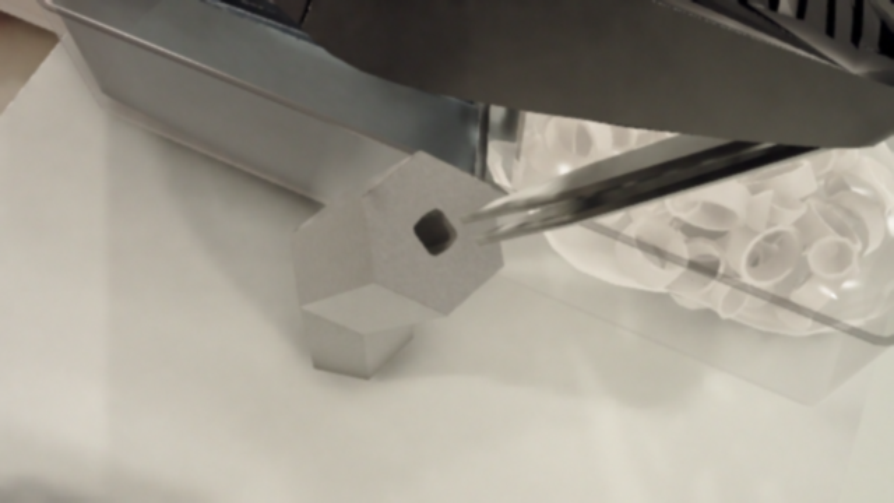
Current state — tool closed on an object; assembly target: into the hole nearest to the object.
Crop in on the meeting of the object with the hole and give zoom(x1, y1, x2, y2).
zoom(290, 60, 610, 380)
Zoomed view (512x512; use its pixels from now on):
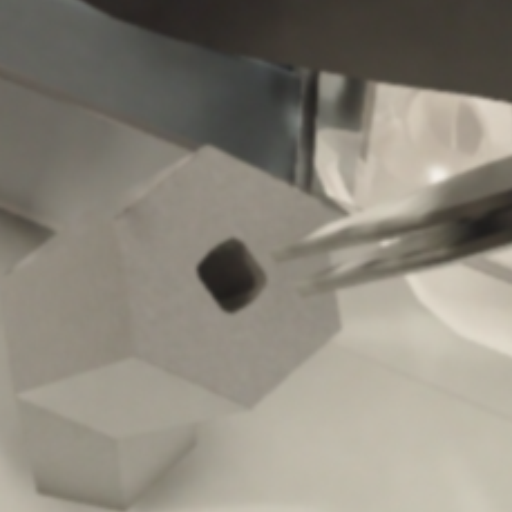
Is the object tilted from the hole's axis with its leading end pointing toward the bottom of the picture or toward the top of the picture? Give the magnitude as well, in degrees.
Up, 1°
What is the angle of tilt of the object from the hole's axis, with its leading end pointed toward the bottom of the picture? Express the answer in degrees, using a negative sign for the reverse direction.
-1
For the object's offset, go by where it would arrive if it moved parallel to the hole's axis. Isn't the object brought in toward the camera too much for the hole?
Yes
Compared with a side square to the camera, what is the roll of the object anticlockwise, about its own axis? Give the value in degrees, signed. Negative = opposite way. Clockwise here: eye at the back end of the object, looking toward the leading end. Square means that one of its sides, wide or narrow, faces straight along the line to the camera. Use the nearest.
+22
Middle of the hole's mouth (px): [232, 275]
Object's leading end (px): [286, 271]
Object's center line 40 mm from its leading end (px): [496, 206]
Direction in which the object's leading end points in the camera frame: [-0.44, 0.13, 0.89]
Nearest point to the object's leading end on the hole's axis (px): [355, 228]
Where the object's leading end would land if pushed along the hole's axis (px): [169, 313]
